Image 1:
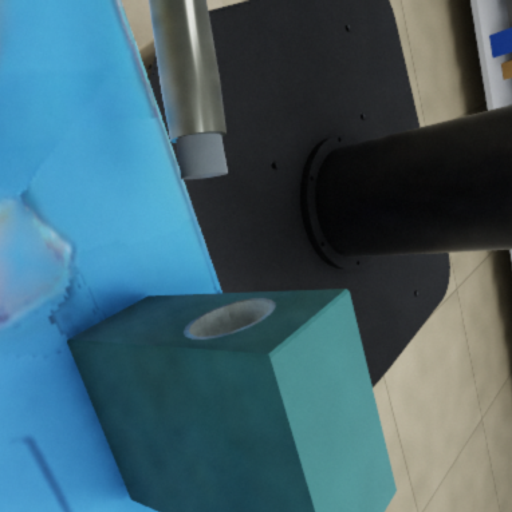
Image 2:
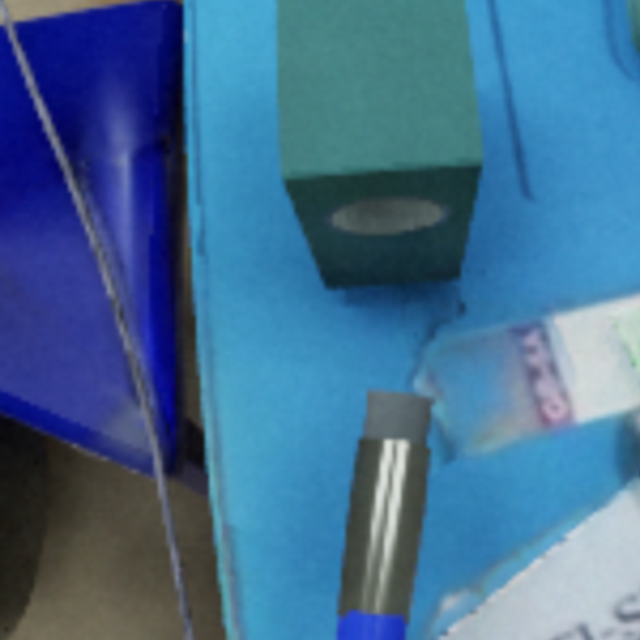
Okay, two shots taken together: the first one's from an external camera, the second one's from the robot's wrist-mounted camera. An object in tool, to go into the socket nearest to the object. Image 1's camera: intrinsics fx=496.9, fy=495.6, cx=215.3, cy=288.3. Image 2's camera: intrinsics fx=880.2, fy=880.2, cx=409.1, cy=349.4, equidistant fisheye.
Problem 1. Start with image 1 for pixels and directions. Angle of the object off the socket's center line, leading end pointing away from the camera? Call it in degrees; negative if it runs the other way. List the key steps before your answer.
If it were straight, the object would be seen about 88° from end-on
It's seen about 96° from end-on
Its rear end leans 96 - 88 = 8° away from the camera, so its leading end points toward the camera
Answer: -8
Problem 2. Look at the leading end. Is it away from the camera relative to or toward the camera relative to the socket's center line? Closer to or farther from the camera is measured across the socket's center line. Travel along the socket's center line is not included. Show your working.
Image 1: leading end at (204, 176), socket at (229, 317)
Image 2: leading end at (400, 395), socket at (387, 217)
Let g be the gap along the axis, d the offset away from image 1's camera, and s the offset to the right in image 1
s ≈ 2.9 mm
In image 1 it looks 22.6 mm out along the axis: 0.95 g + 0.32 d - 0.01 s = 22.6
In image 2 it looks 0.0 mm across the axis (right is positive): -0.71 d - 0.7 s = 0.0
Solving: g = 24.8 mm, d = -2.9 mm
Answer: toward
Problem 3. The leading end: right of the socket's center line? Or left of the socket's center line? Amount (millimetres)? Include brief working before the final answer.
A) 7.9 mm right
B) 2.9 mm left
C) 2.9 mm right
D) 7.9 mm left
Leading end at (204, 176), socket at (229, 317)
Gap along the axis ≈ 24.8 mm
Pushed straight in, it lands at (247, 317)
Its miss has a component of 16.9 px right
Scale that way ≈ 5.73 px/mm
Offset = 16.9 / 5.73 = 2.9 mm
Answer: C
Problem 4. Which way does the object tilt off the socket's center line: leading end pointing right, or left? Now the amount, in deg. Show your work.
Leading end at (204, 176)
20 mm back along its center line: (184, 45)
If it were straight, that would be at (165, 44)
The difference has a component of 18.8 px right
At about 6.62 px/mm, that's 18.8 / 6.62 = 2.8 mm
Its rear end leans asin(2.8 / 20) = 8° that way, so its leading end points left
Answer: left, 8 deg
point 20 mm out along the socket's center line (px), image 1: (195, 209)
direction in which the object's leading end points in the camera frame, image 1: [0.15, 0.98, 0.12]
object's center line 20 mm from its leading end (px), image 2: (381, 554)
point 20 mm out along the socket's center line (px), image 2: (398, 362)
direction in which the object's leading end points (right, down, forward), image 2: [0.12, -0.98, 0.18]
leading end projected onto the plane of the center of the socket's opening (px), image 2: (386, 206)
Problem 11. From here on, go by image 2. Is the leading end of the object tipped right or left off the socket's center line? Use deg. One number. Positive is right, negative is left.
+11
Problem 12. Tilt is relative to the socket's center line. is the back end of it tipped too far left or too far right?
left
